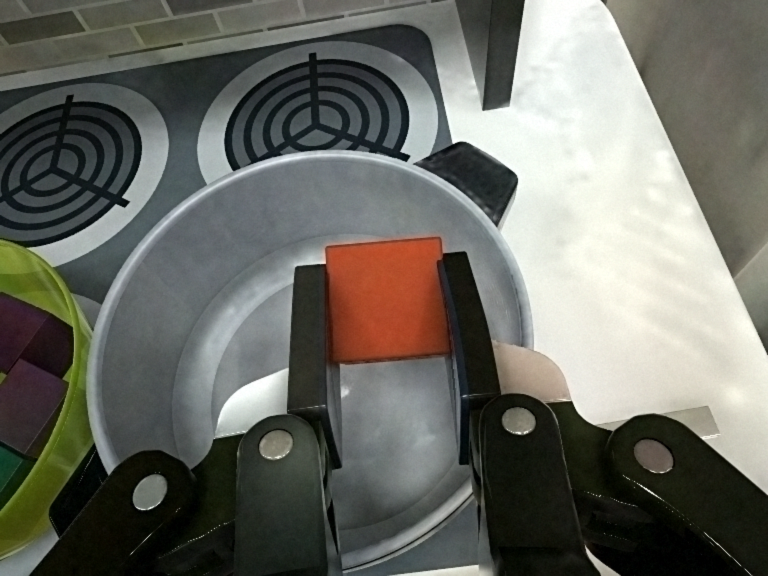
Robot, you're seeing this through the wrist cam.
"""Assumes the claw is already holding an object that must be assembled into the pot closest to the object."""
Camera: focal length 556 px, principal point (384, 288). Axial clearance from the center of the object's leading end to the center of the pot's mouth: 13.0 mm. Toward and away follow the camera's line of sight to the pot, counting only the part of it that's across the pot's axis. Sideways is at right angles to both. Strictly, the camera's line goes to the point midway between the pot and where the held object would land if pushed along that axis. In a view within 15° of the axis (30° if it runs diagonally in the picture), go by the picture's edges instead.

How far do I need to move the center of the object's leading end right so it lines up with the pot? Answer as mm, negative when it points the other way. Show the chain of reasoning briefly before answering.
Bottom at (390, 311), pot at (303, 323)
Gap along the axis ≈ 13.0 mm
Pushed straight in, it lands at (395, 331)
Its miss has a component of 81.5 px right
Scale that way ≈ 3.68 px/mm
Offset = 81.5 / 3.68 = 22.1 mm
Answer: -22.1
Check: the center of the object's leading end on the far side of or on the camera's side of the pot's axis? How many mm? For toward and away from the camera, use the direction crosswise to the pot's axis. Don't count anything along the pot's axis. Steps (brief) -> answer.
Bottom at (390, 311), pot at (303, 323)
Gap along the axis ≈ 13.0 mm
Pushed straight in, it lands at (395, 331)
Its miss has a component of 44.3 px towards the camera
Scale that way ≈ 3.32 px/mm
Offset = 44.3 / 3.32 = 13.3 mm
Answer: Camera's side, 13.3 mm
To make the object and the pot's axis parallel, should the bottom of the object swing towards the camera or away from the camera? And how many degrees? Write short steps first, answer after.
If it were straight, the object would be seen about 25° from end-on
It's seen about 7° from end-on
Its top leans 25 - 7 = 18° towards the camera, so its bottom points away from the camera
Answer: Towards, 18°
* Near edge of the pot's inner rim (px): (385, 539)
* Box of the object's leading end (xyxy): [338, 259, 444, 365]
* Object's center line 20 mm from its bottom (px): (388, 301)
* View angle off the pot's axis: 28°
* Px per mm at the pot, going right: 3.6
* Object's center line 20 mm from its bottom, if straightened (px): (381, 273)
